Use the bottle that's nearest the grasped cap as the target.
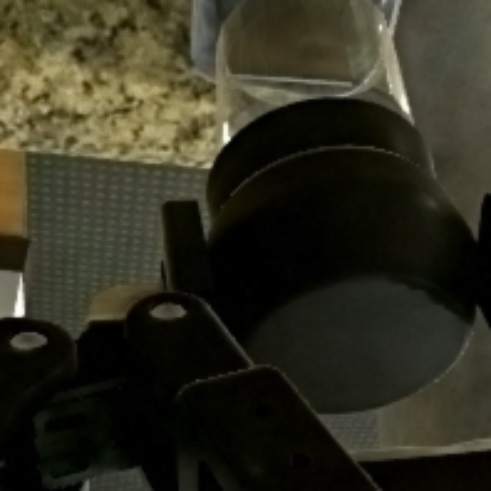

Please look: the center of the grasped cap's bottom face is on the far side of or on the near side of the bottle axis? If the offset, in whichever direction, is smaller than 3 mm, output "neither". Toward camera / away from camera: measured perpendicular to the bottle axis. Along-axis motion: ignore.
neither

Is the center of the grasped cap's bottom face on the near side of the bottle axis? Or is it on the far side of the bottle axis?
near side

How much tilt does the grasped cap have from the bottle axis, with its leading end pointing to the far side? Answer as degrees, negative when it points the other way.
1

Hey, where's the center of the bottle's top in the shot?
(317, 159)

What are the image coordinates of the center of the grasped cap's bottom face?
(320, 188)

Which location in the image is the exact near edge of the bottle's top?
(308, 81)

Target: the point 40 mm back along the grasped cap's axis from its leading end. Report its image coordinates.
(351, 341)

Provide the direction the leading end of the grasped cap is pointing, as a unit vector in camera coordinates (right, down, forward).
[-0.04, -0.63, 0.77]

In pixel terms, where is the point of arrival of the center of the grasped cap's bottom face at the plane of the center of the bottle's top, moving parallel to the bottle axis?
(316, 152)
